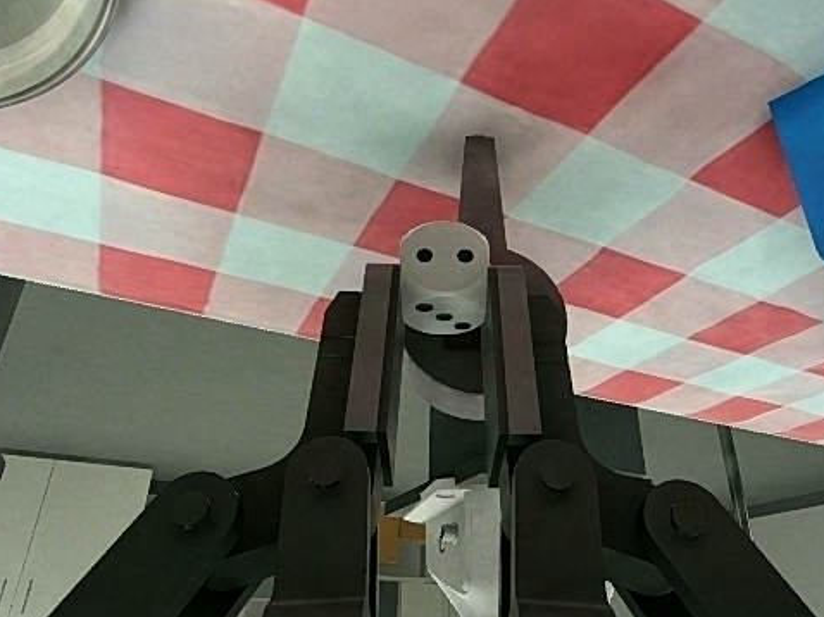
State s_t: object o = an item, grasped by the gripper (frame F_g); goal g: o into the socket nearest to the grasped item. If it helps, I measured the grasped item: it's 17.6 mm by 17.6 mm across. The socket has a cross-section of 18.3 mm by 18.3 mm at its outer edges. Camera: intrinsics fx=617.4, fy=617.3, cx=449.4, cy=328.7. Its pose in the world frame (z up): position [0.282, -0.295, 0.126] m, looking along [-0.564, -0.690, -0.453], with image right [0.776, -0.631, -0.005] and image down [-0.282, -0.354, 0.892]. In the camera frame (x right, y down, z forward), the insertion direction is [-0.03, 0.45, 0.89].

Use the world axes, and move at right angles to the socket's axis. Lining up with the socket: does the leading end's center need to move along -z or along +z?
-z
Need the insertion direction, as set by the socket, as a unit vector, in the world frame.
[-0.66, -0.76, 0.00]
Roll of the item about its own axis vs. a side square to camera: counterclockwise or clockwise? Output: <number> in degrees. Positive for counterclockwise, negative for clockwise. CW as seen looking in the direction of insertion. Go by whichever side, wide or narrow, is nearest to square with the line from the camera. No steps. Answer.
2
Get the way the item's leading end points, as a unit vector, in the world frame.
[-0.65, -0.76, 0.00]
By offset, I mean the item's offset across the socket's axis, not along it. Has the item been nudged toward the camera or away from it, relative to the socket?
Toward it
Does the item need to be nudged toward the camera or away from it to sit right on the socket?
Away from it
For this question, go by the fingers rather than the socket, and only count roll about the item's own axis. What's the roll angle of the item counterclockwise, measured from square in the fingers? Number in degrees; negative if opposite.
1
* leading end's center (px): (443, 300)
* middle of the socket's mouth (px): (482, 315)
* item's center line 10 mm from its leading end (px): (444, 276)
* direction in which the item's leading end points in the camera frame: [-0.03, 0.45, 0.89]
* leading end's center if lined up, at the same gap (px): (485, 292)
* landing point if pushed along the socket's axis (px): (442, 322)
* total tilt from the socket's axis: 0°
